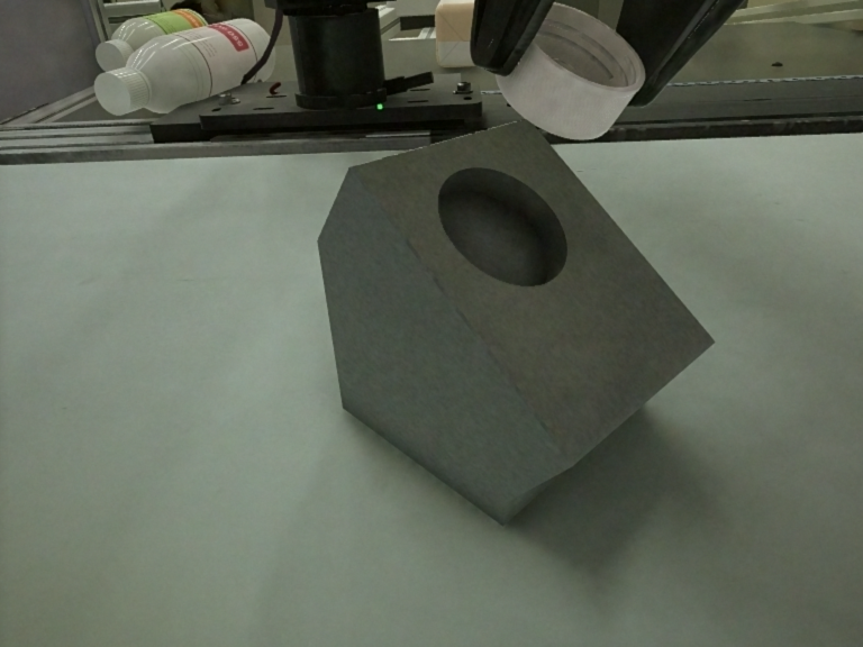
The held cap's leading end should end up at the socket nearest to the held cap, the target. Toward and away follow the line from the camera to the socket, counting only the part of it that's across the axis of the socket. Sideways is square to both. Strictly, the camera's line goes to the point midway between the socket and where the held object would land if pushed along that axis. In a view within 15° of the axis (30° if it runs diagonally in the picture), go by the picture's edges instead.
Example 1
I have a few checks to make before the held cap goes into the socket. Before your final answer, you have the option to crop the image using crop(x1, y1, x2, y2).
crop(290, 0, 710, 420)
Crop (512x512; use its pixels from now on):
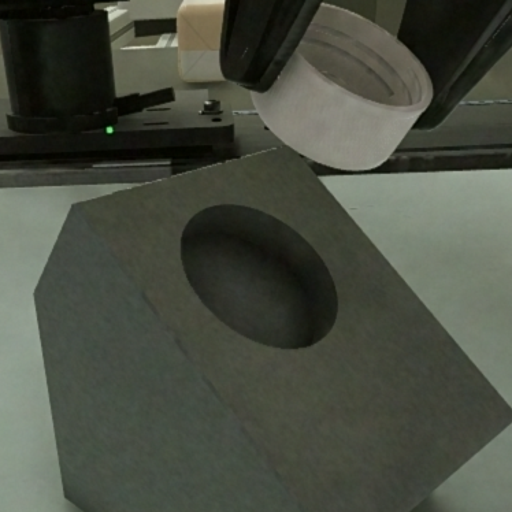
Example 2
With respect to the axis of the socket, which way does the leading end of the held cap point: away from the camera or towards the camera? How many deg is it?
Towards, 1°
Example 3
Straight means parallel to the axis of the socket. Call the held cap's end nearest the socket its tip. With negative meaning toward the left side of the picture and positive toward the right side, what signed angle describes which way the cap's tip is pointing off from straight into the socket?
+5°
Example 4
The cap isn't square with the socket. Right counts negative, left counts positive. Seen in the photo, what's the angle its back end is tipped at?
5°
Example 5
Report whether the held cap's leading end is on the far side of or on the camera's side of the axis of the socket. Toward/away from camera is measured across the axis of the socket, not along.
Far side
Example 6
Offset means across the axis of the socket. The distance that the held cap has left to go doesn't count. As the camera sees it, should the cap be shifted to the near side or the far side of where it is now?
the near side
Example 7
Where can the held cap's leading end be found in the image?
x=318, y=120
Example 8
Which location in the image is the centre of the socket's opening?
x=261, y=273
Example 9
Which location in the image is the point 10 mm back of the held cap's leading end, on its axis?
x=346, y=74
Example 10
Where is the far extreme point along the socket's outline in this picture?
x=293, y=228
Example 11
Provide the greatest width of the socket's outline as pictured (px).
179 px
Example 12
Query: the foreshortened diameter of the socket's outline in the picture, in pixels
116 px
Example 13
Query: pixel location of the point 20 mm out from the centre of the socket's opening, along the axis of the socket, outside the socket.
x=319, y=200
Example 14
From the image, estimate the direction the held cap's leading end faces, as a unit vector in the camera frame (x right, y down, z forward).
[-0.34, 0.55, 0.76]
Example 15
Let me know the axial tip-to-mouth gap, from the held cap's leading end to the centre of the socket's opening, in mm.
18.9 mm
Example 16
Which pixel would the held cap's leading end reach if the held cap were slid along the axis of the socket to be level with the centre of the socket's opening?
x=268, y=191
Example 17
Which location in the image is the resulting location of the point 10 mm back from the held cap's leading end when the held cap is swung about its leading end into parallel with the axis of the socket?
x=349, y=77
